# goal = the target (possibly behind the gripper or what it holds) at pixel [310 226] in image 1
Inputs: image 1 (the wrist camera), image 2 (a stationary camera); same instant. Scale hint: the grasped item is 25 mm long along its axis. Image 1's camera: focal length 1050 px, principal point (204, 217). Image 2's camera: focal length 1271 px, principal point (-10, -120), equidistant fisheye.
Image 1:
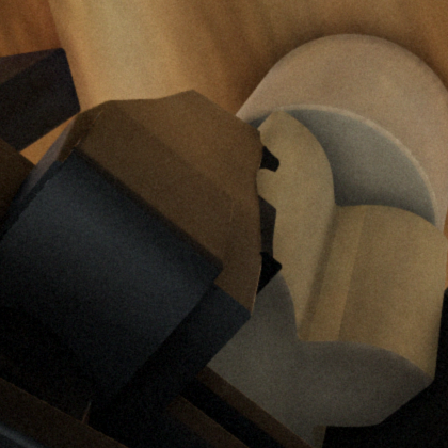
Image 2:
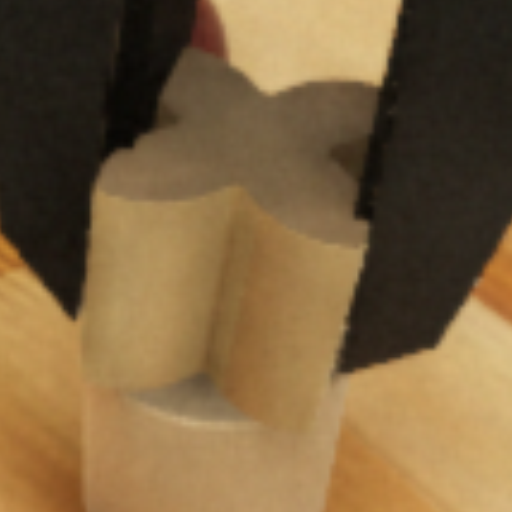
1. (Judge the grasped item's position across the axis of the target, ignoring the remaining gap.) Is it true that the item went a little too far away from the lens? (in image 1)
Yes

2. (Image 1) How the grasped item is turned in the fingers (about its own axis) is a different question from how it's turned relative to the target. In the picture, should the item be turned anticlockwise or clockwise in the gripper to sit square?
clockwise

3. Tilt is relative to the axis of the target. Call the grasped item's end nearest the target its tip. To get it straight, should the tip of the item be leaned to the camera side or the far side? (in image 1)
Lean it 3° to the far side.

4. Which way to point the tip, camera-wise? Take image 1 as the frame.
Away from the camera.
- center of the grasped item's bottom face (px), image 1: (298, 244)
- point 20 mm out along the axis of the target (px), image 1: (270, 313)
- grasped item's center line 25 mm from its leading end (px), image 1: (254, 382)
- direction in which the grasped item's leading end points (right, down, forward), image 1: [0.23, -0.49, 0.84]
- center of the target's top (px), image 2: (220, 324)
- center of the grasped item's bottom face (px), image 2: (218, 325)
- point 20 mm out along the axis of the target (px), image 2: (231, 176)
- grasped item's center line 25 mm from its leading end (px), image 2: (252, 139)
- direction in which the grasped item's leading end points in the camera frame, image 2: [-0.02, 0.89, 0.46]
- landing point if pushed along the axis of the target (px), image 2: (217, 336)
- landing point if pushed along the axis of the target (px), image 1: (301, 237)
